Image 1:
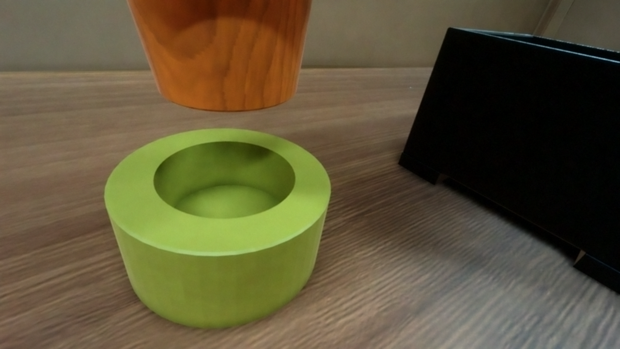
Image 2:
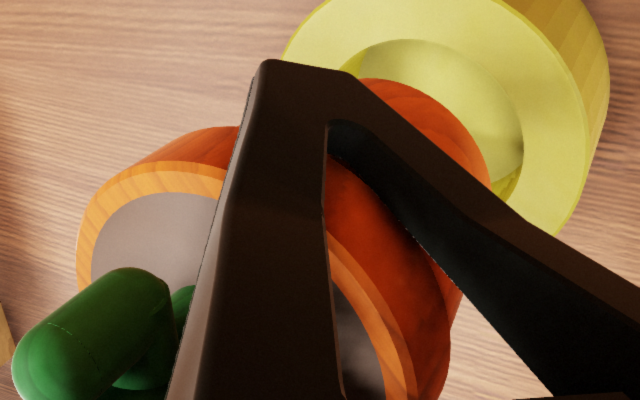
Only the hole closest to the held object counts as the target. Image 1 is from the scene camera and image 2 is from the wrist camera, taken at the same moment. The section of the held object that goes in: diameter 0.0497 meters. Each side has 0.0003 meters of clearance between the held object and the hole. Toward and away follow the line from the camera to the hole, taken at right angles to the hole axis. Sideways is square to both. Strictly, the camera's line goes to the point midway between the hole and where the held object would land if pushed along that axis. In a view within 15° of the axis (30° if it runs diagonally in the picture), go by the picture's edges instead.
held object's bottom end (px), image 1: [231, 88]
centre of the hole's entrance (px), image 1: [228, 172]
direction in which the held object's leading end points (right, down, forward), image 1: [-0.08, 0.83, 0.56]
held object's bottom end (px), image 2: [385, 182]
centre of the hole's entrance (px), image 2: [416, 142]
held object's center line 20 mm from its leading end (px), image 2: [339, 229]
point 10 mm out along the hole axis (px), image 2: [401, 160]
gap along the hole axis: 30.0 mm
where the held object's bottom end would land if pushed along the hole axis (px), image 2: [431, 123]
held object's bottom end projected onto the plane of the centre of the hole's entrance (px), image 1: [231, 163]
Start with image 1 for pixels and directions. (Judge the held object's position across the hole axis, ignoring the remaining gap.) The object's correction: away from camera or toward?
Toward the camera.
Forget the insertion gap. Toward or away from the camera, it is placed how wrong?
Too far away from the camera
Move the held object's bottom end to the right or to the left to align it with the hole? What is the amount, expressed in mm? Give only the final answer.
left, 1.2 mm
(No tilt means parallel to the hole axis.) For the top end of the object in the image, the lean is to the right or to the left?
left
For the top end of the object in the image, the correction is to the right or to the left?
right
